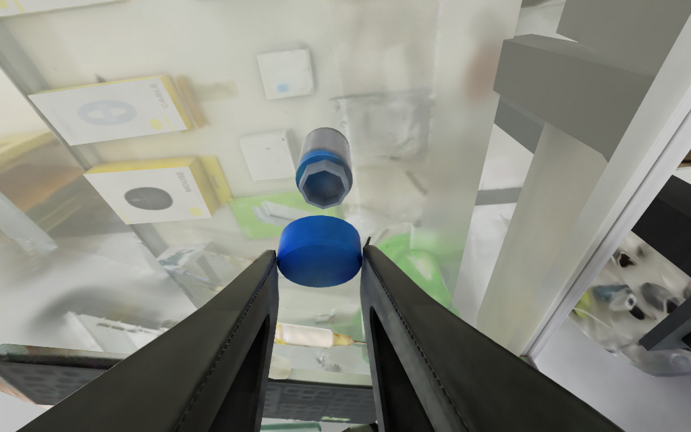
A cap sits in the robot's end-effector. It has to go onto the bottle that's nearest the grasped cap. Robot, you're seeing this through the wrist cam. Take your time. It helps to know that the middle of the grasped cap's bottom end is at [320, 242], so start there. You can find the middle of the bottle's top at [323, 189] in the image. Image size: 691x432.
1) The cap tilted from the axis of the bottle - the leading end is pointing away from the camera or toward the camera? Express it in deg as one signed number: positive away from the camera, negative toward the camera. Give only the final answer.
-9
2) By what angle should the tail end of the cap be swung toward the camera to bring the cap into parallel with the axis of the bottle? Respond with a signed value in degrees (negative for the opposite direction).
+9
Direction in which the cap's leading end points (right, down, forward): [-0.04, -0.74, 0.67]
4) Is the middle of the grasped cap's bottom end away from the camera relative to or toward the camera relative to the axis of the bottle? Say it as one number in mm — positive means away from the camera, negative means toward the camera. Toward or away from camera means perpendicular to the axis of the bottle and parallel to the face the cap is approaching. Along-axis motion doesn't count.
-0.2
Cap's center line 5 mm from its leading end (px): [320, 255]
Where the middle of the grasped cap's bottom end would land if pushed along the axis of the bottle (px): [323, 188]
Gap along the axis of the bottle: 31.5 mm
